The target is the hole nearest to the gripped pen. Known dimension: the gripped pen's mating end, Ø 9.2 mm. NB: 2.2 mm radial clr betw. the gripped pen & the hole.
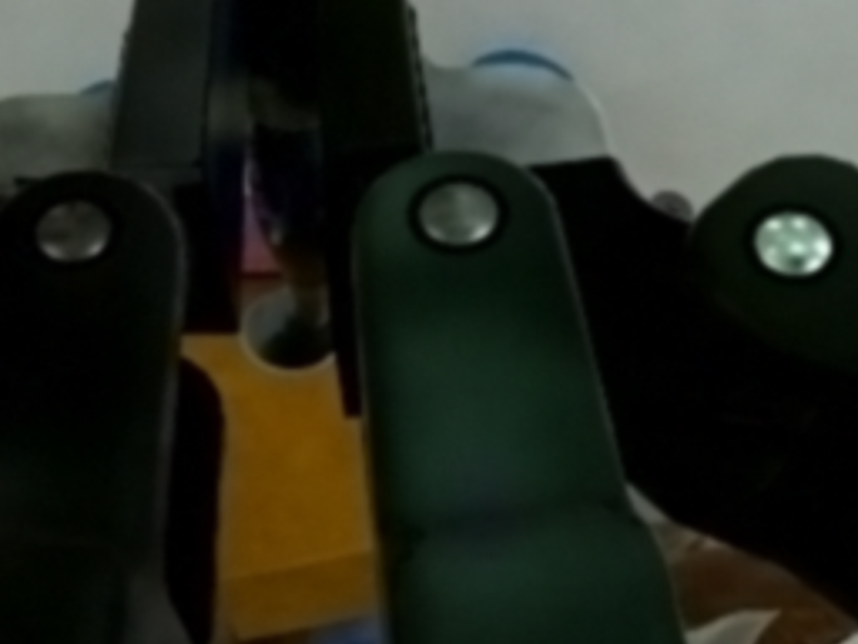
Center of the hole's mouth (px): (294, 329)
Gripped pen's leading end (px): (316, 319)
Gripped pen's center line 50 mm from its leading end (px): (294, 96)
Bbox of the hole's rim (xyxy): [245, 291, 342, 369]
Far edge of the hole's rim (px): (289, 290)
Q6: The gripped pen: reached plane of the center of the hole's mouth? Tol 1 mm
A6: No
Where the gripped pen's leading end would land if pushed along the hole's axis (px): (318, 336)
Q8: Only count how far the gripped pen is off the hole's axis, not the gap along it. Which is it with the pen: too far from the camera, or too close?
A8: Too close to the camera, 1.6 mm.
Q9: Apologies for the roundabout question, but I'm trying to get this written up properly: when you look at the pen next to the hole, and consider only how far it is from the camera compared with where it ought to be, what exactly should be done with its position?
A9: Move it farther from the camera
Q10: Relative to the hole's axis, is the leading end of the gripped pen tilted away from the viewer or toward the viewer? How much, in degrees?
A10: Away, 4°
